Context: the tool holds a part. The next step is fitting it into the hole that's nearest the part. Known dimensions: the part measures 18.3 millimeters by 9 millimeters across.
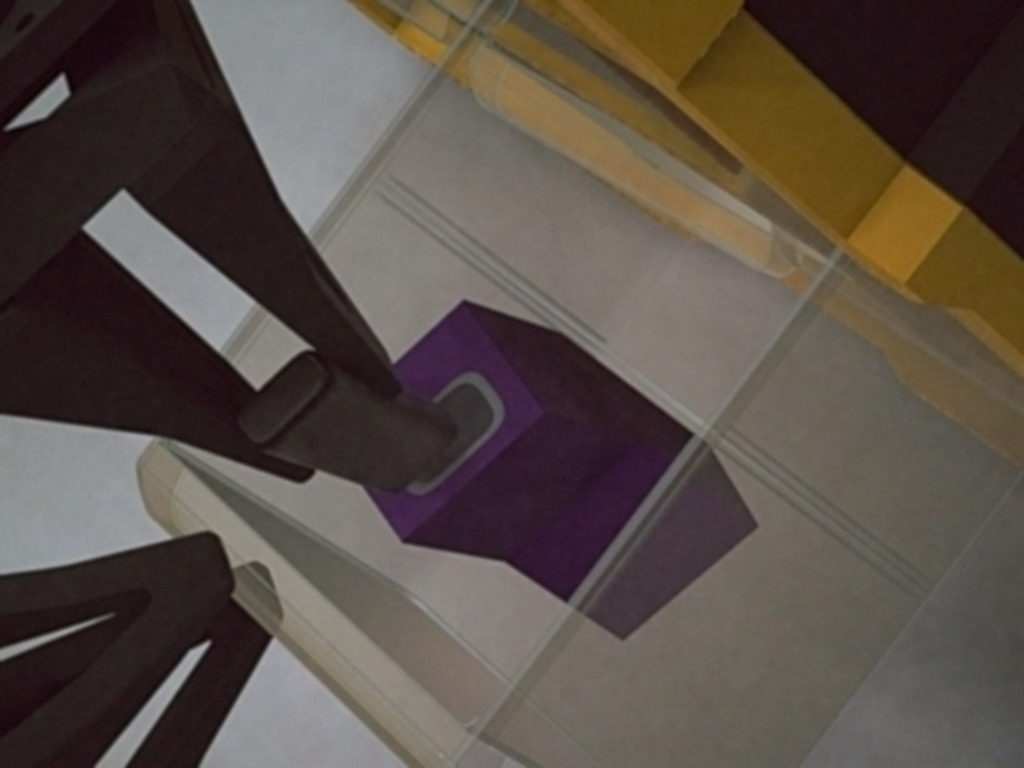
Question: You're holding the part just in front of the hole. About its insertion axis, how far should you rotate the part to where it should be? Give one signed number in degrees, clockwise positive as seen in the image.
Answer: +2°
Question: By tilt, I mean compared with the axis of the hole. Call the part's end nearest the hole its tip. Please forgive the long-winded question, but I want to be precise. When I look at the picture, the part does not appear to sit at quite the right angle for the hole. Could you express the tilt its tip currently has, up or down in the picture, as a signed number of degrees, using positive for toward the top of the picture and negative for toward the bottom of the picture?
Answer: -3°
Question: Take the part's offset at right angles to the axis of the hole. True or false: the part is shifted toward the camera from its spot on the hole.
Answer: False
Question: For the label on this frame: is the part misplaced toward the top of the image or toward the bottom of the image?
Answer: Bottom
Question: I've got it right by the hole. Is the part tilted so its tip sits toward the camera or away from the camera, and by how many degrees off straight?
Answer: Tip away from the camera, 4°
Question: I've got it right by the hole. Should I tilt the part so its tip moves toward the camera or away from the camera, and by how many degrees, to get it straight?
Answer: Tip toward the camera, 4°
